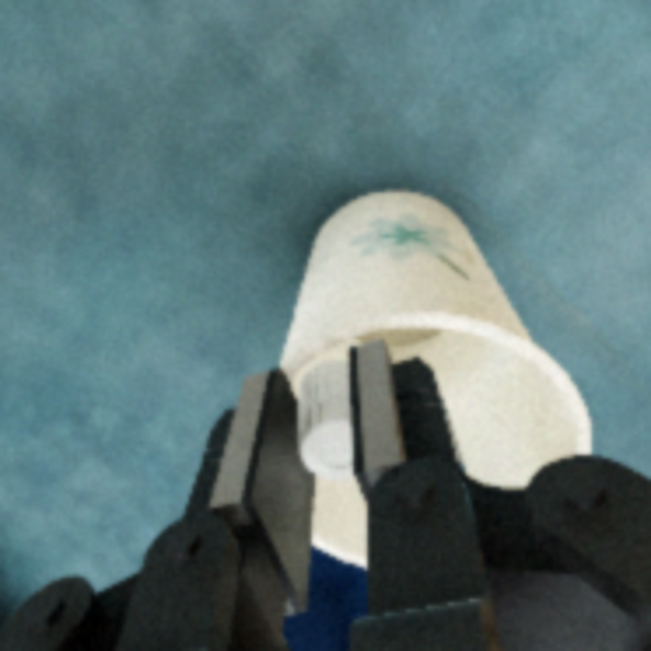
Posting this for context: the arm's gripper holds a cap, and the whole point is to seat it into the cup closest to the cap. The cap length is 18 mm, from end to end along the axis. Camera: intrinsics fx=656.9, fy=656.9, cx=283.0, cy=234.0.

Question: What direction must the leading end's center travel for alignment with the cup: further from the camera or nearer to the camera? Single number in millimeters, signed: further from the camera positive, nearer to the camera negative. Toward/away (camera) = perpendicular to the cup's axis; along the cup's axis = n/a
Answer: +22
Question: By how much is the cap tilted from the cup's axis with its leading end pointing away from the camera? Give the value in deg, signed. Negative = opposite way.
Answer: 0
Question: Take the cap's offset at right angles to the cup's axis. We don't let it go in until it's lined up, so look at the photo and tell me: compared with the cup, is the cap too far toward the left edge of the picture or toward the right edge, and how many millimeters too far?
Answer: Toward the left edge, 15 mm
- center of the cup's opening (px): [415, 458]
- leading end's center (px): [336, 390]
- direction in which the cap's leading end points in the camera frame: [0.04, -0.41, 0.91]
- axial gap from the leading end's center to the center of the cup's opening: 3 mm
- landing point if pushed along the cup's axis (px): [336, 380]
